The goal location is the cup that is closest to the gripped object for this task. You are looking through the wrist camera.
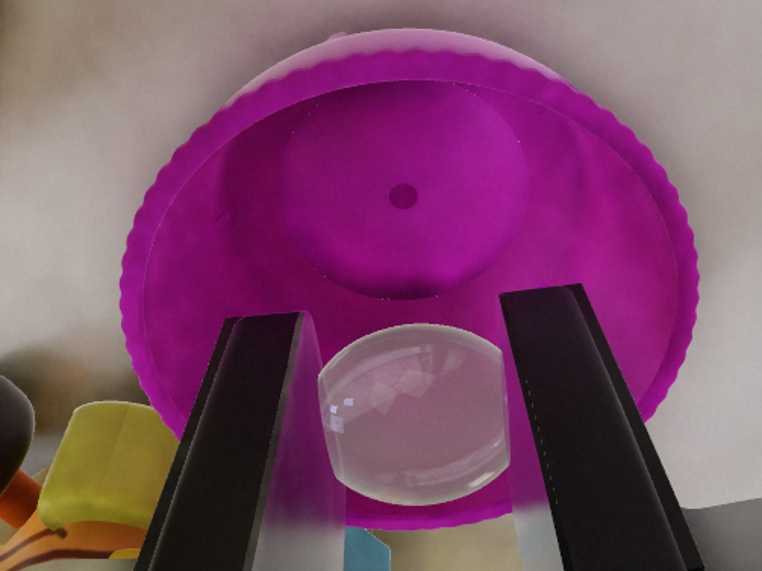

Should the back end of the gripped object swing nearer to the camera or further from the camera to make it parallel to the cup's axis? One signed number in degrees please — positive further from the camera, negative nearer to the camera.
4
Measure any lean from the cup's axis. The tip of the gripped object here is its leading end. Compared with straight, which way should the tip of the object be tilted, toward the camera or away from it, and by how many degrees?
Toward the camera, 4°
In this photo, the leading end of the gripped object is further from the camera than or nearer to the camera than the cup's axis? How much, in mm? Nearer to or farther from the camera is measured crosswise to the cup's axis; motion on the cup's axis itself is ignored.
0 mm
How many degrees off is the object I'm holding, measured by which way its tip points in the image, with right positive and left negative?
2°
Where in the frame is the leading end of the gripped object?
x=418, y=401
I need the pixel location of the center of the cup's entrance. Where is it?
x=413, y=344
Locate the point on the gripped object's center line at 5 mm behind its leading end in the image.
x=419, y=436
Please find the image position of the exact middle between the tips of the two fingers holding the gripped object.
x=416, y=395
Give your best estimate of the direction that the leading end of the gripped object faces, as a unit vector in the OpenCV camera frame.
[0.00, -0.35, 0.94]
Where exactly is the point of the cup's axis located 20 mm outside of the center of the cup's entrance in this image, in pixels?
x=424, y=493
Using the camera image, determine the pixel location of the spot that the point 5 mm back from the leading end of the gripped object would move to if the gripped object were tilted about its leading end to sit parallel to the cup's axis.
x=421, y=439
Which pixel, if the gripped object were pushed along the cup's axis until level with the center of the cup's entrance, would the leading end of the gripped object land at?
x=414, y=347
